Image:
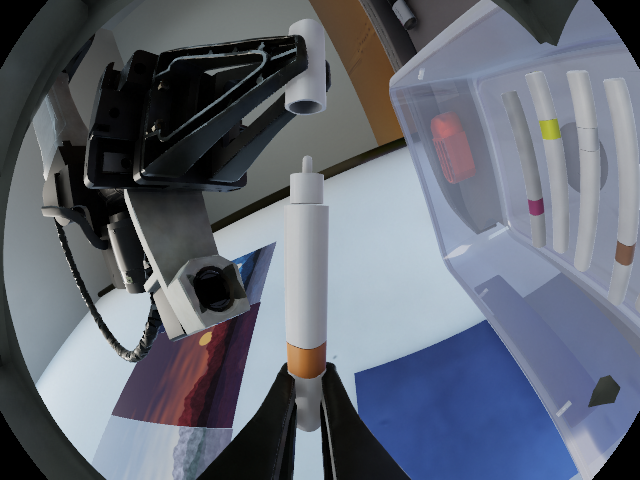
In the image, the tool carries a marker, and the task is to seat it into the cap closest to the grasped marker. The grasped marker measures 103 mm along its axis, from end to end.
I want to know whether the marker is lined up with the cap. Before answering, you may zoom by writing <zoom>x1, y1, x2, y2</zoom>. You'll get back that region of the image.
<zoom>180, 60, 400, 280</zoom>
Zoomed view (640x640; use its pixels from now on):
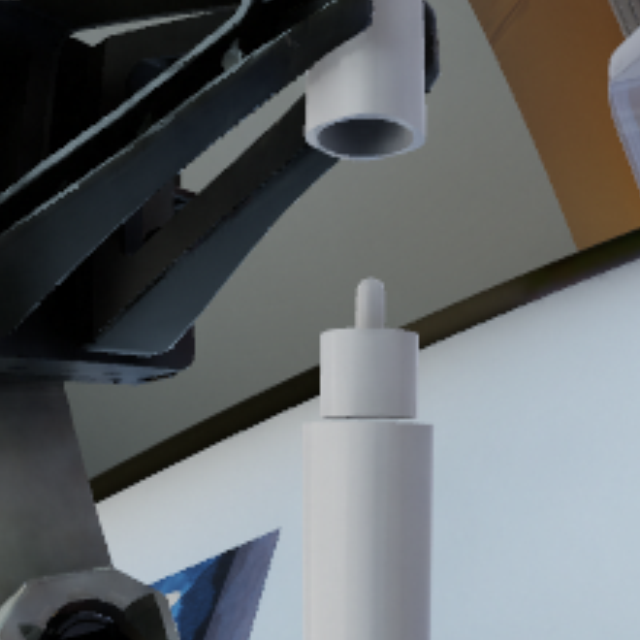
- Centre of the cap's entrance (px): (365, 138)
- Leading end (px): (370, 278)
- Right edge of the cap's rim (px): (414, 138)
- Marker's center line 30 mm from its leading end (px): (368, 558)
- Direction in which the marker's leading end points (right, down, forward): [0.01, -0.99, -0.10]
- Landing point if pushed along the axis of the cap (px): (370, 129)
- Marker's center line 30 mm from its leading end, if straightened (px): (373, 558)
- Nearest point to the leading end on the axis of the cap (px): (365, 283)
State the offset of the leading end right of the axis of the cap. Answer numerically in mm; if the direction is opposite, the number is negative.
0.6
